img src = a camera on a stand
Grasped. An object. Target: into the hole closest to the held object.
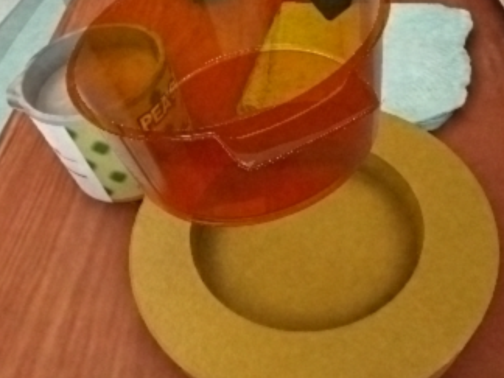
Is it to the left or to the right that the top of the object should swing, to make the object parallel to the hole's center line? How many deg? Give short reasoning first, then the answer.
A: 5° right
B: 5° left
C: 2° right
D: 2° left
Bottom at (250, 124)
30 mm back along its center line: (225, 44)
If it were straight, that would be at (234, 44)
The difference has a component of 9.0 px to the left
At about 3.58 px/mm, that's 9.0 / 3.58 = 2.5 mm
Its top leans asin(2.5 / 30) = 5° that way, so its bottom points to the right
So: A
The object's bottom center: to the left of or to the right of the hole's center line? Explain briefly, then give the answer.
Bottom at (250, 124), hole at (302, 220)
Gap along the axis ≈ 38.6 mm
Pushed straight in, it lands at (264, 195)
Its miss has a component of 33.6 px to the left
Scale that way ≈ 2.56 px/mm
Offset = 33.6 / 2.56 = 13.1 mm
So: Left
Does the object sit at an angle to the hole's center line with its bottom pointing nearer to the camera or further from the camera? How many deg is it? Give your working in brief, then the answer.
Bottom at (250, 124)
30 mm back along its center line: (225, 44)
If it were straight, that would be at (234, 44)
The difference has a component of 1.7 px further from the camera
At about 2.09 px/mm, that's 1.7 / 2.09 = 0.8 mm
Its top leans asin(0.8 / 30) = 2° that way, so its bottom points nearer to the camera
So: Nearer, 2°
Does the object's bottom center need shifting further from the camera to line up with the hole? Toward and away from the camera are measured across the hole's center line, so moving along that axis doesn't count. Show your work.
Bottom at (250, 124), hole at (302, 220)
Gap along the axis ≈ 38.6 mm
Pushed straight in, it lands at (264, 195)
Its miss has a component of 30.1 px further from the camera
Scale that way ≈ 2.05 px/mm
Offset = 30.1 / 2.05 = 14.7 mm
So: No
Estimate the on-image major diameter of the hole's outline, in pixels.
235 px
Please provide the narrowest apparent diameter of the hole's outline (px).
193 px
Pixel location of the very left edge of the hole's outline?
(189, 237)
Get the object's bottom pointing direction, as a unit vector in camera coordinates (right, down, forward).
[0.23, 0.58, 0.78]
